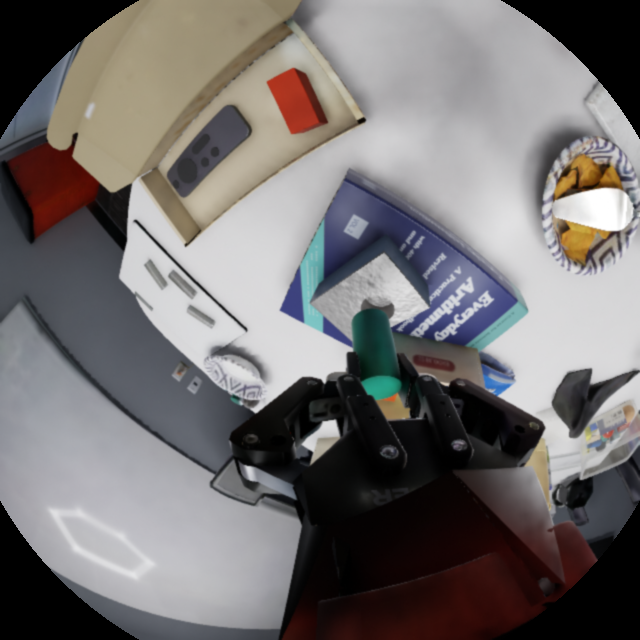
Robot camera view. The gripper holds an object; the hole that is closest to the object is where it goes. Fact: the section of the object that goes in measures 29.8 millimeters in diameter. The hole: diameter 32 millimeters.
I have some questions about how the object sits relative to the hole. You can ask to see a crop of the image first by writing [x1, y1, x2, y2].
[240, 220, 420, 400]
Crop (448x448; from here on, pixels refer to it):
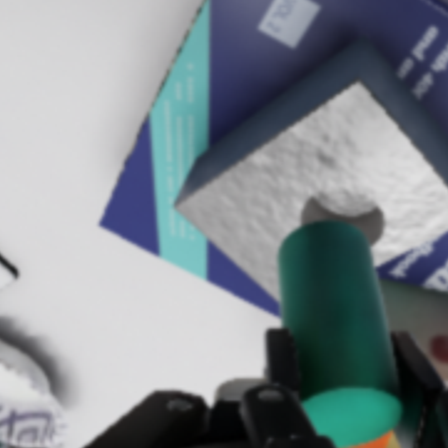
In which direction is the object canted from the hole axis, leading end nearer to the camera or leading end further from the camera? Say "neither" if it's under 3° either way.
neither
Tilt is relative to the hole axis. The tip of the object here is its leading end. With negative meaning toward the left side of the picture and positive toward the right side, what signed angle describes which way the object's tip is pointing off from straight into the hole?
-13°
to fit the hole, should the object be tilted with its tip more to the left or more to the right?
right
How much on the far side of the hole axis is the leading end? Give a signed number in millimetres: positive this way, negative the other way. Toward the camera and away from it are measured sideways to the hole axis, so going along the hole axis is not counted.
-16.8
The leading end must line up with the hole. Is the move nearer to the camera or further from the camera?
Further
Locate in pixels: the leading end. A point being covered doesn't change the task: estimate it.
x=324, y=254
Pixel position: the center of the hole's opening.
x=342, y=222
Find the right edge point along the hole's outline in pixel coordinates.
x=384, y=229
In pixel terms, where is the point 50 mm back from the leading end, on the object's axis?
x=342, y=387
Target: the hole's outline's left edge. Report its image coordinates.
x=300, y=215
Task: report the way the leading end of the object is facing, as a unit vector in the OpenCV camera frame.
[0.04, -0.68, 0.73]
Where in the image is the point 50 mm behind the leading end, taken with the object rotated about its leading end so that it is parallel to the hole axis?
x=298, y=384
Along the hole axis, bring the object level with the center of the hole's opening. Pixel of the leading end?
x=336, y=184
